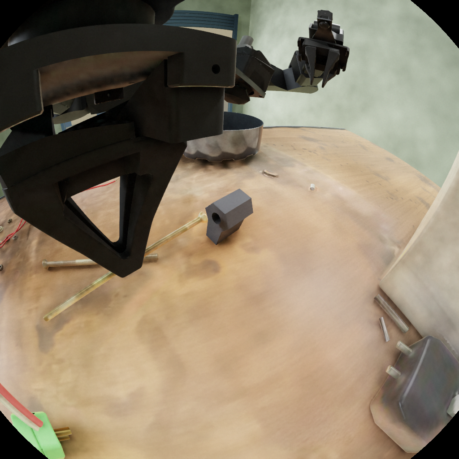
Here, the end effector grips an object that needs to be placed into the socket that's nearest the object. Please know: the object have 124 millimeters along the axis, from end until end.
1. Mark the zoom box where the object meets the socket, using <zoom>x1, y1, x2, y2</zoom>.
<zoom>150, 170, 250, 270</zoom>
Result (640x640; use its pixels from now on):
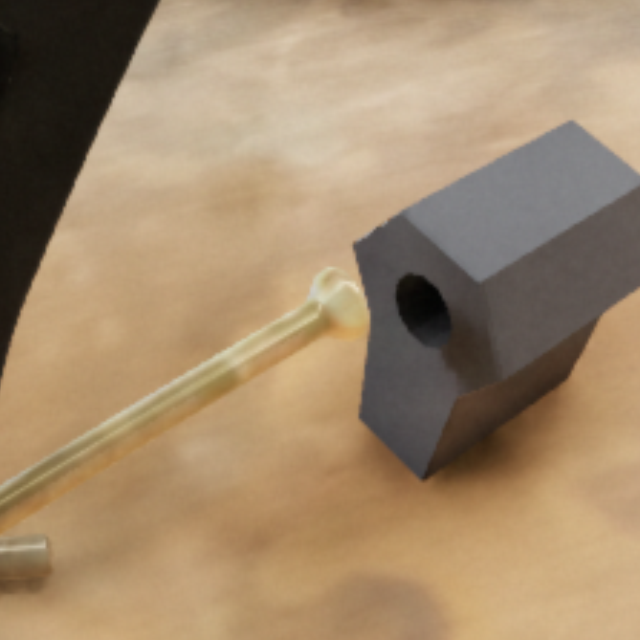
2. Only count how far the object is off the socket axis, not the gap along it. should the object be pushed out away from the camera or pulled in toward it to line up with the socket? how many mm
pushed out away from the camera, 3 mm
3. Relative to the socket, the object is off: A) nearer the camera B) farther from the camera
A
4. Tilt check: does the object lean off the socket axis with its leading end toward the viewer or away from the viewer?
toward
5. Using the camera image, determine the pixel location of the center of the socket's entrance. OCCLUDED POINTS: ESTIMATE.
(423, 311)
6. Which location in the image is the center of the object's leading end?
(348, 300)
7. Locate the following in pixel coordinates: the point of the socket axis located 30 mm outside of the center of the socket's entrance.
(208, 444)
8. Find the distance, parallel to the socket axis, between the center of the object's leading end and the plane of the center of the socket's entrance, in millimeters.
9 mm
